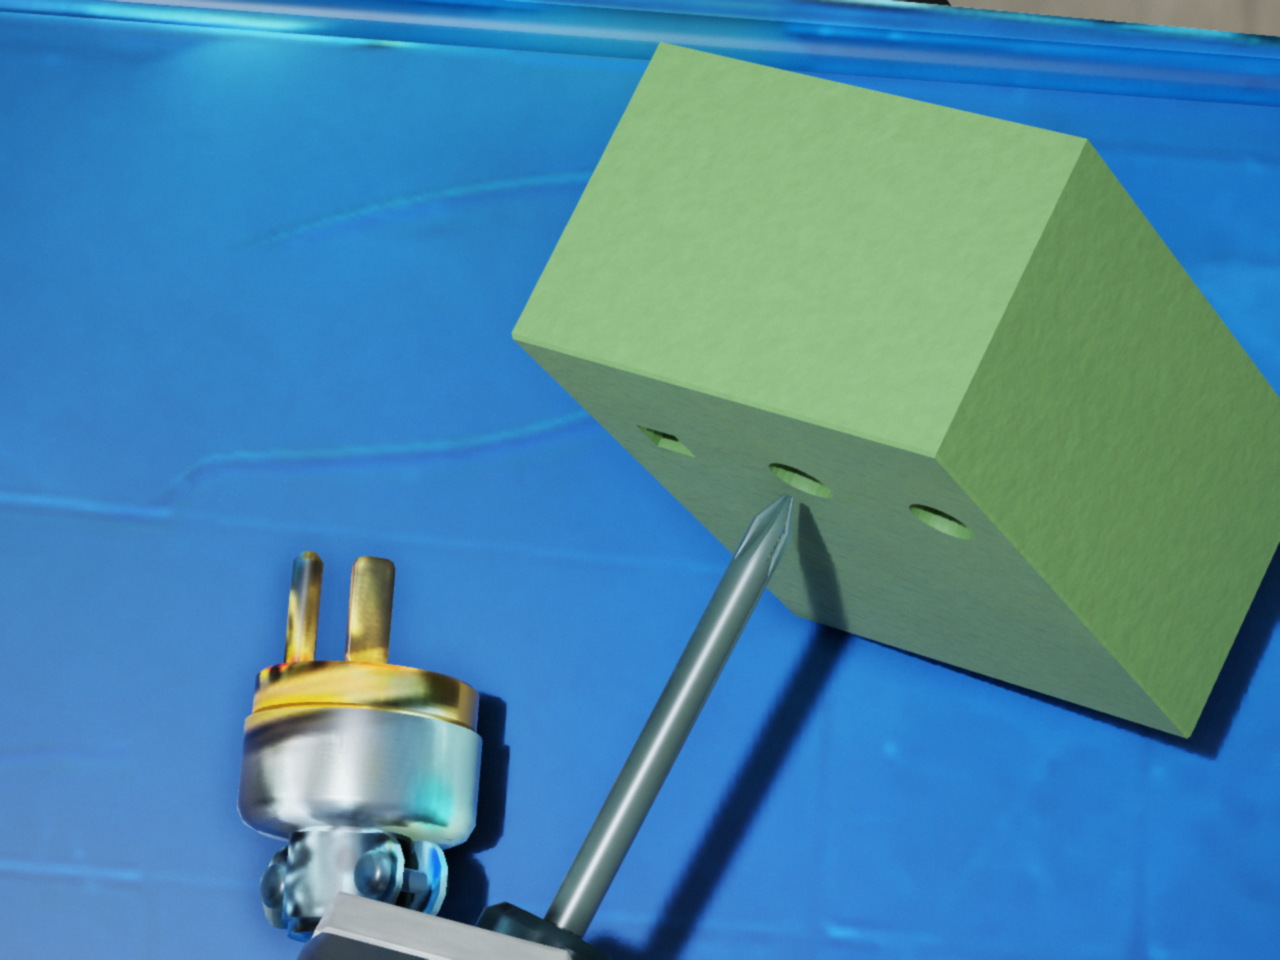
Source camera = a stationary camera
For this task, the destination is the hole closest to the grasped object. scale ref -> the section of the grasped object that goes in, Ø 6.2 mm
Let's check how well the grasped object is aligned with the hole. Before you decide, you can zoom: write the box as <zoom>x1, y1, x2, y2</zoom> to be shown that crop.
<zoom>660, 370, 940, 650</zoom>
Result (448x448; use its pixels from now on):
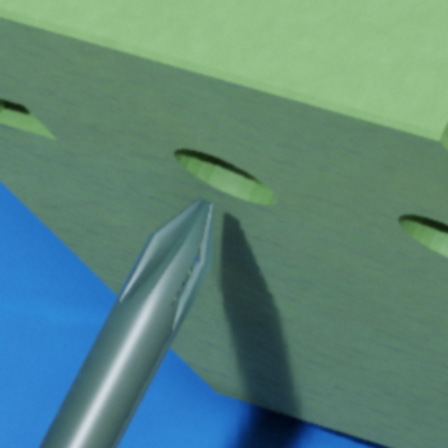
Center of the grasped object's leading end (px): x=206, y=200
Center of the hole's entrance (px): x=225, y=176
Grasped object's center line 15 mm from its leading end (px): x=128, y=351
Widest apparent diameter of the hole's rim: 114 px
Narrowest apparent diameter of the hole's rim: 28 px
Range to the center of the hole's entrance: 62.7 cm
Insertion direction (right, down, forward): [0.43, -0.87, 0.23]
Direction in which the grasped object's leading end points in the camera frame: [0.46, -0.88, 0.14]
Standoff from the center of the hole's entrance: 2.7 mm
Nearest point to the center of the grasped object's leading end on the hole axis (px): x=212, y=203
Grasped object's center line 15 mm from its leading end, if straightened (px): x=133, y=350
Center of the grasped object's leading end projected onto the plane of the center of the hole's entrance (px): x=219, y=174
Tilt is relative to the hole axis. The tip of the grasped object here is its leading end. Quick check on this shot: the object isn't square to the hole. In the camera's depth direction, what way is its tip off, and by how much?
Toward the camera, 6°
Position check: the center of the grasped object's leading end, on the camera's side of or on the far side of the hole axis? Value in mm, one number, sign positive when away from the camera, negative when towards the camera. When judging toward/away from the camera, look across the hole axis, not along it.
-0.1
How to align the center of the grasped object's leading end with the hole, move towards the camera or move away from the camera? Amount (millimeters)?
Away, 0.1 mm
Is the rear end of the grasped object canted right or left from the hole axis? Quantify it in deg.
Left, 1 degree
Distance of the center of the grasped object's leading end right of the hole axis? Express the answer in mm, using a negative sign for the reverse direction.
-0.6
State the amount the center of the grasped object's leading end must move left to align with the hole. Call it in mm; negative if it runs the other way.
-0.6
